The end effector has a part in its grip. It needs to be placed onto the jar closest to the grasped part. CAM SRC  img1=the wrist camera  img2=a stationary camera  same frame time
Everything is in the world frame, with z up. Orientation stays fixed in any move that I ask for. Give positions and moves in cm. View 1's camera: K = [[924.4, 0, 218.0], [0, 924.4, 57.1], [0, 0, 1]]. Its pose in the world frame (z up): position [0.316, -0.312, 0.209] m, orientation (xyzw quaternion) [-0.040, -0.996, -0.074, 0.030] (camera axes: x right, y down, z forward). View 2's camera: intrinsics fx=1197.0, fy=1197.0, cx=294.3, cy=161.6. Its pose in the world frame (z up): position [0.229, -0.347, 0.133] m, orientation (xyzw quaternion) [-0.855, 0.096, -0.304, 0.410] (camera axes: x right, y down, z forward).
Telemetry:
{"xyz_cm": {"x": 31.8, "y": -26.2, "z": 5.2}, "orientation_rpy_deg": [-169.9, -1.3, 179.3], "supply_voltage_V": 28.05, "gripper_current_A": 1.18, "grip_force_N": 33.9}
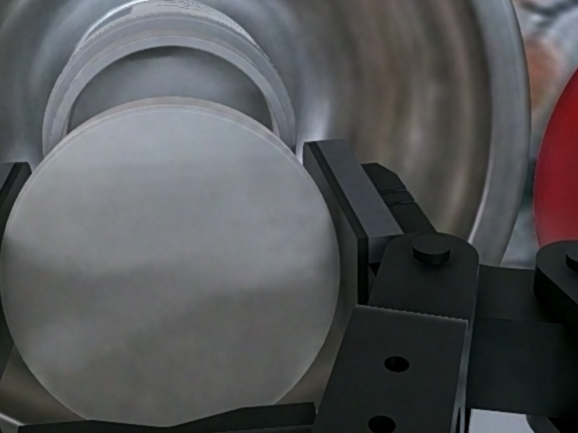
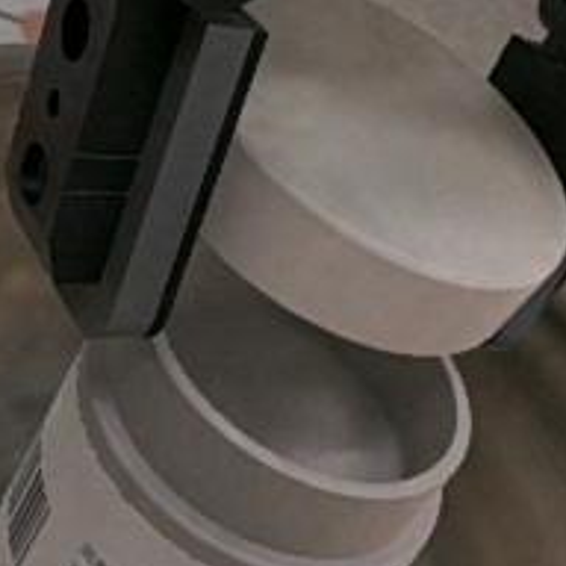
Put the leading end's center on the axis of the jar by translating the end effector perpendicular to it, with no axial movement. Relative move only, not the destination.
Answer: {"x": -0.1, "y": -1.2, "z": 0.0}
